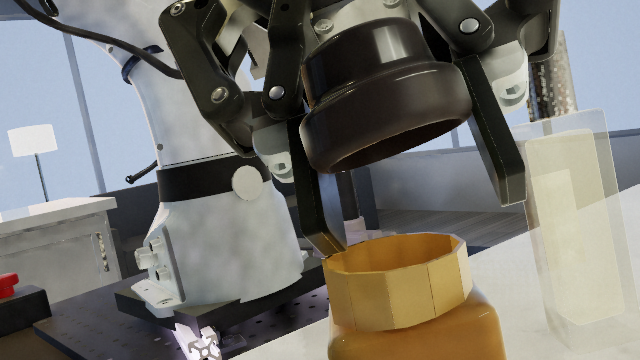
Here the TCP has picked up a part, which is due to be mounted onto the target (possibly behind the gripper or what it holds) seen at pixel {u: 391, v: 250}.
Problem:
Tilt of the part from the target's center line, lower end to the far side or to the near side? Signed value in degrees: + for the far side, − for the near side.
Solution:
-11
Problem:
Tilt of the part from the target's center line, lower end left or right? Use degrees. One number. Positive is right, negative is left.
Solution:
10
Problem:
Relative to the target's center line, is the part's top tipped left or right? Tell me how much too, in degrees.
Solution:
10° left
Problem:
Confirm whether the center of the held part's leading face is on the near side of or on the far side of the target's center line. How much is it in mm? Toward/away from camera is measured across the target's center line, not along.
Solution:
4.7 mm to the far side
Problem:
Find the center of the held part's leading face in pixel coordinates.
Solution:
(394, 147)
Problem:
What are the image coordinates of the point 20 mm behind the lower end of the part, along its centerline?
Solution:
(369, 80)
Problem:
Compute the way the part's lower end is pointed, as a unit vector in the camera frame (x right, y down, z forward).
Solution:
[0.33, 0.93, -0.12]
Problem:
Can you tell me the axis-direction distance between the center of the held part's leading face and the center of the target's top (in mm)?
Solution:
27.1
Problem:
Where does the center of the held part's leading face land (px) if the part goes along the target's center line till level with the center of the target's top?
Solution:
(411, 243)
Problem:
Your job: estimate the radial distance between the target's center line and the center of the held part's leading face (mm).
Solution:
7.4
